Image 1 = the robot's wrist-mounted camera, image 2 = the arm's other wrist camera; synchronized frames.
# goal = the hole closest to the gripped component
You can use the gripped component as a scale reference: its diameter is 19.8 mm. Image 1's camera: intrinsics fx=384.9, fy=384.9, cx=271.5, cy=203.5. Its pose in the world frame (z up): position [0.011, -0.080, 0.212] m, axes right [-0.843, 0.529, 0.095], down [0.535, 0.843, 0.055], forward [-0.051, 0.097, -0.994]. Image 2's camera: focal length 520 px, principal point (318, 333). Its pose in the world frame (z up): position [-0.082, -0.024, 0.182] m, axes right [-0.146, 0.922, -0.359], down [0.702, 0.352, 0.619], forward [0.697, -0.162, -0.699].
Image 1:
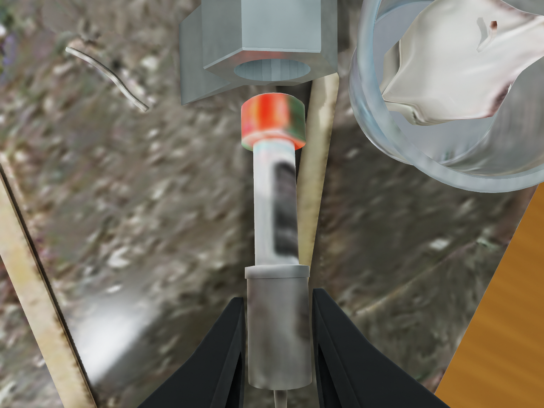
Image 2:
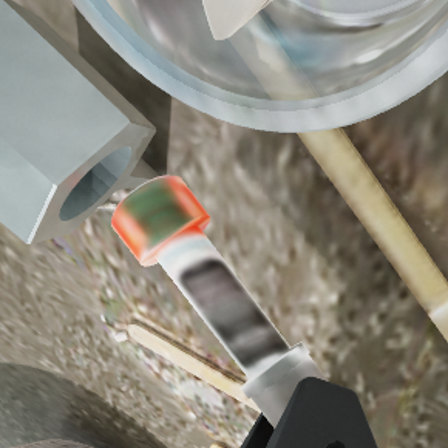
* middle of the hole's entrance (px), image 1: (272, 71)
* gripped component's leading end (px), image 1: (272, 105)
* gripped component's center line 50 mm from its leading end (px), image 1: (277, 266)
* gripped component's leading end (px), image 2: (144, 198)
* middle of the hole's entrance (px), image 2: (96, 184)
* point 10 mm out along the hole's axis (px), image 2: (131, 215)
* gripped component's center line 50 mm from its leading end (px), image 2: (271, 364)
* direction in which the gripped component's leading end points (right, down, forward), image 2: [-0.60, -0.80, -0.06]
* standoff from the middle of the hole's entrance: 9 mm
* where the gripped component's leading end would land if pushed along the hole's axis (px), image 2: (114, 171)
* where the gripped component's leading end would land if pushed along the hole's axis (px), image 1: (272, 76)
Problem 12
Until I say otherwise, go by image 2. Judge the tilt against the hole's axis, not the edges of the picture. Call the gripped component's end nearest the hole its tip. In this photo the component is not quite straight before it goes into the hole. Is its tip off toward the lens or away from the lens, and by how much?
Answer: Away from the lens, 9°
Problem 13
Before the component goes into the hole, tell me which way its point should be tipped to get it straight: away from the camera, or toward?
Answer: Toward
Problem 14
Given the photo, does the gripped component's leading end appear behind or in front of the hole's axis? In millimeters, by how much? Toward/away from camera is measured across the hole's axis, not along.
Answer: behind, 4 mm
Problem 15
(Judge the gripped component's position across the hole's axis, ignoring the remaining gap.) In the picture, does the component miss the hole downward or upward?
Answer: It misses upward in the picture.
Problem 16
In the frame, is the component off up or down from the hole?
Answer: up
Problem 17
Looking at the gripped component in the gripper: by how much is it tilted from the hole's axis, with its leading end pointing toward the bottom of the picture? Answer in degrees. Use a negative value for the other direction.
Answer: -10
